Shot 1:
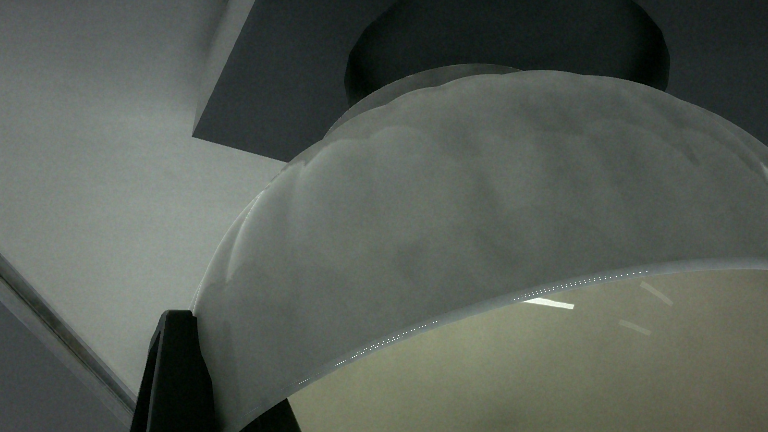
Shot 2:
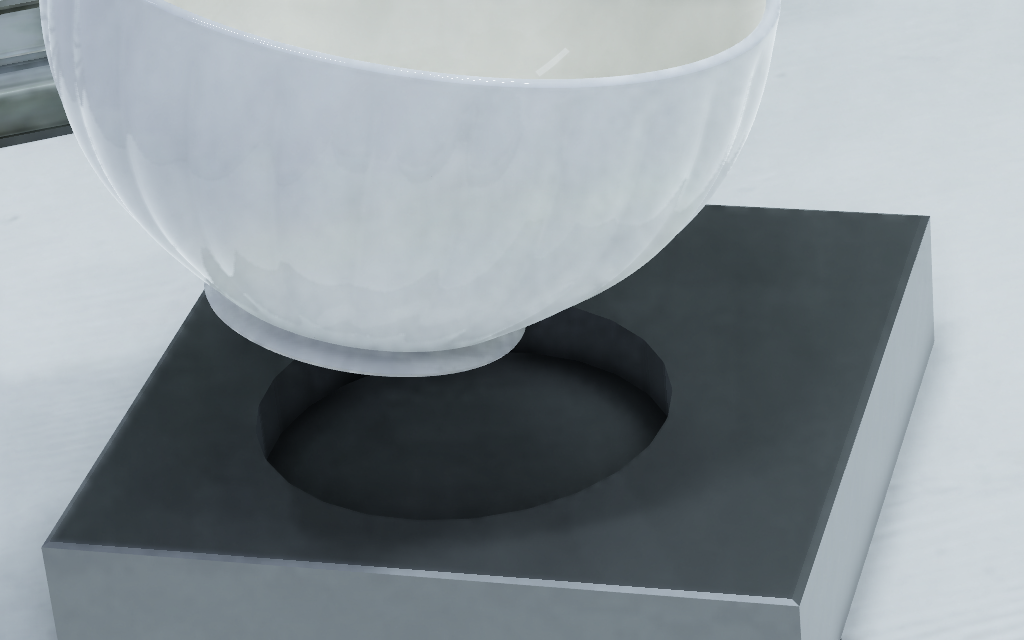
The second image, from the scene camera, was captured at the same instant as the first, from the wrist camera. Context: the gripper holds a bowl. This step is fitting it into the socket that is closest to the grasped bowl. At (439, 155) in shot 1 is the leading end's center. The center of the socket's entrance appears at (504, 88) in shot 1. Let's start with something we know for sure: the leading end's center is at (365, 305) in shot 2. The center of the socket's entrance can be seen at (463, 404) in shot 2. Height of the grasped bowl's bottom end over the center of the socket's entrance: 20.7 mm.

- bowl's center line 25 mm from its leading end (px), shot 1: (471, 255)
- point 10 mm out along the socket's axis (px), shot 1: (505, 124)
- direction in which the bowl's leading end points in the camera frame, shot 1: [-0.21, -0.81, 0.55]
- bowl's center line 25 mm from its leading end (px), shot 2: (384, 169)
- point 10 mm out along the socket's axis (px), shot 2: (458, 354)
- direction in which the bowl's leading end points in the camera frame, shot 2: [-0.14, 0.90, 0.42]
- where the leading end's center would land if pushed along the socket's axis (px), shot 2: (377, 409)
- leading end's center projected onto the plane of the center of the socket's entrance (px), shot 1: (439, 78)
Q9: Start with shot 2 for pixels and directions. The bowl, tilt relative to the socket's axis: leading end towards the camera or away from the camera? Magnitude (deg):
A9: 5° towards
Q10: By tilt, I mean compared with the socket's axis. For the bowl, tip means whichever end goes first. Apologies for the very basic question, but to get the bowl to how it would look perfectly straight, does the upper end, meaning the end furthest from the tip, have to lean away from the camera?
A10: No
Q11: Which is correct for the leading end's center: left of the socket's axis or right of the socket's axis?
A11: left
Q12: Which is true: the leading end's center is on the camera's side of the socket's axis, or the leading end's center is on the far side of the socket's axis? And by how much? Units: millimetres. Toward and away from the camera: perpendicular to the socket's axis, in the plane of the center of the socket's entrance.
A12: 1.6 mm to the far side
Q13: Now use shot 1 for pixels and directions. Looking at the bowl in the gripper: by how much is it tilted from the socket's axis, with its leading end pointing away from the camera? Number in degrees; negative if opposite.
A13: 2
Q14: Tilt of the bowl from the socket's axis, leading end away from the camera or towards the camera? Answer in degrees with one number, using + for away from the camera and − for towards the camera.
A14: 2
